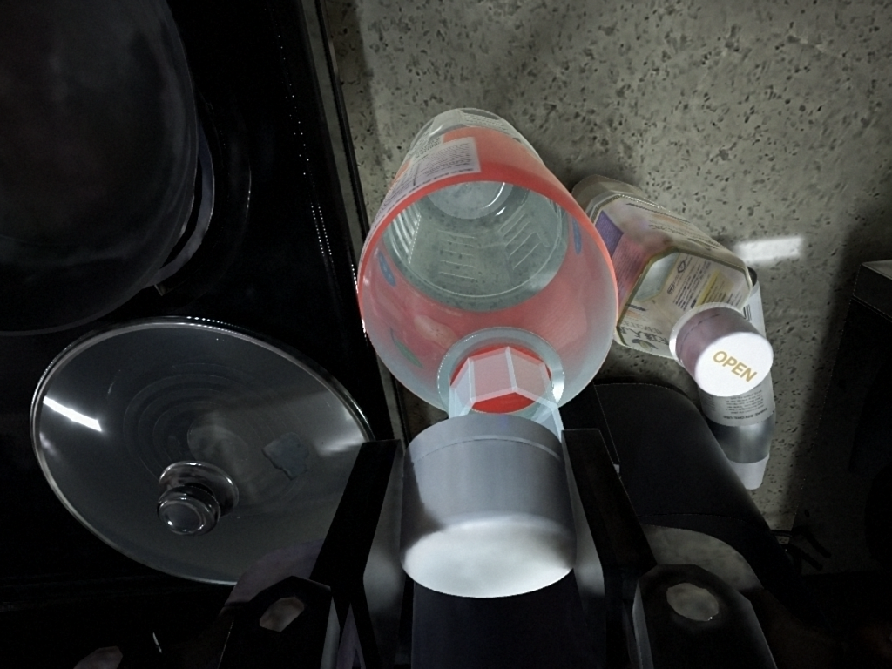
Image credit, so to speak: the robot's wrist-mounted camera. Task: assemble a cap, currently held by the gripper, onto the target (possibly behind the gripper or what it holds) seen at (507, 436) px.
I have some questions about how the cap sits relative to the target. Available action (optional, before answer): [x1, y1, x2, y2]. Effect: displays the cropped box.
[280, 280, 640, 640]
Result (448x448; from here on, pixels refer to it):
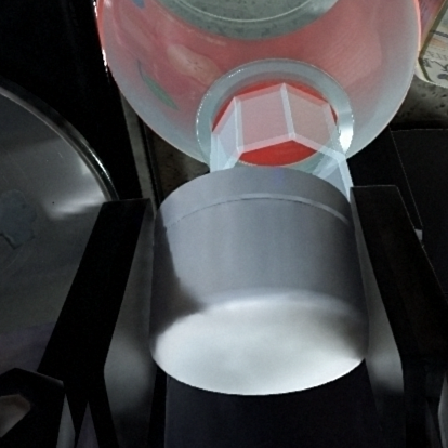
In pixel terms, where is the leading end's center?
(253, 225)
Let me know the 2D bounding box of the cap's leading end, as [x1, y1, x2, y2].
[154, 163, 353, 276]
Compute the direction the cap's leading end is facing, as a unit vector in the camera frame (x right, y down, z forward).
[-0.01, -0.68, 0.74]
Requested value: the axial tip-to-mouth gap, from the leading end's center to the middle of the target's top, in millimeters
12 mm
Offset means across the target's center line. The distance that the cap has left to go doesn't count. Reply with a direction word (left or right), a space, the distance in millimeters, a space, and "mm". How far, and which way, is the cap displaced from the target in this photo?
left 6 mm
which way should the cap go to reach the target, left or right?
right
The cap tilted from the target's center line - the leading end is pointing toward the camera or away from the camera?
toward
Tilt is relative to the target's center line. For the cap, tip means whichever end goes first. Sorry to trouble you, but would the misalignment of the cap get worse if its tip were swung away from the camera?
No
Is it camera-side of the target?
Yes.
